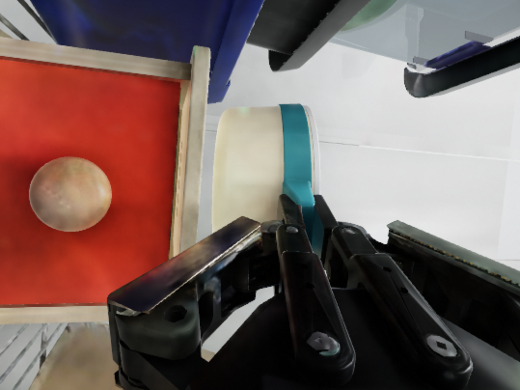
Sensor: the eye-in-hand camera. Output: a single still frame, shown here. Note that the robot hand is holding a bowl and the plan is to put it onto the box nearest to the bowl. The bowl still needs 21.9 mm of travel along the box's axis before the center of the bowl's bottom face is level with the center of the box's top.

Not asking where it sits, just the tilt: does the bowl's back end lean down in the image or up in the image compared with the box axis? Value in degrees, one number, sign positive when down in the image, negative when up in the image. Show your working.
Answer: Leading end at (220,188)
50 mm back along its center line: (287,190)
If it were straight, that would be at (283,192)
The difference has a component of 2.0 px up in the image
At about 1.31 px/mm, that's 2.0 / 1.31 = 1.5 mm
Its back end leans asin(1.5 / 50) = 2° that way, so its leading end points down in the image
Answer: -2

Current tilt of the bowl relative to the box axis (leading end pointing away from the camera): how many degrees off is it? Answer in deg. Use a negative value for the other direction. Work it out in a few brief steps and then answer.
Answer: Leading end at (220,188)
50 mm back along its center line: (287,190)
If it were straight, that would be at (283,192)
The difference has a component of 6.0 px toward the camera
At about 0.48 px/mm, that's 6.0 / 0.48 = 12.5 mm
Its back end leans asin(12.5 / 50) = 14° that way, so its leading end points away from the camera
Answer: 14
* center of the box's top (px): (190,182)
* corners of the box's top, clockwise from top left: (212,42), (188,346), (180,250), (191,94)
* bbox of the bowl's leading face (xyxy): [211, 113, 225, 266]
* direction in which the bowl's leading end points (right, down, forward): [-1.00, -0.03, 0.04]
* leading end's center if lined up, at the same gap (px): (220,184)
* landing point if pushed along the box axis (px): (190,186)
